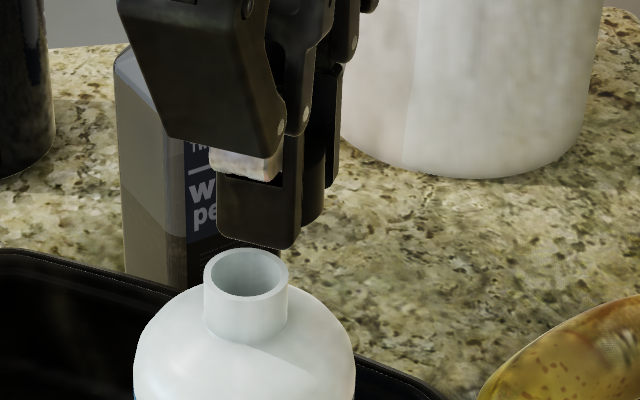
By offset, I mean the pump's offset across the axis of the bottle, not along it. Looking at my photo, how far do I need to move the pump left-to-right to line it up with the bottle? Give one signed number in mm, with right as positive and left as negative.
-7.8 mm

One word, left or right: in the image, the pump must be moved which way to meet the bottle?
left

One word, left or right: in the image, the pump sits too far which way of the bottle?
right

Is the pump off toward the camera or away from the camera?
away from the camera

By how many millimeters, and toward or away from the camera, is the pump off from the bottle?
7.3 mm away from the camera.

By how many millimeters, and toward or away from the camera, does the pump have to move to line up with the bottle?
7.3 mm toward the camera.
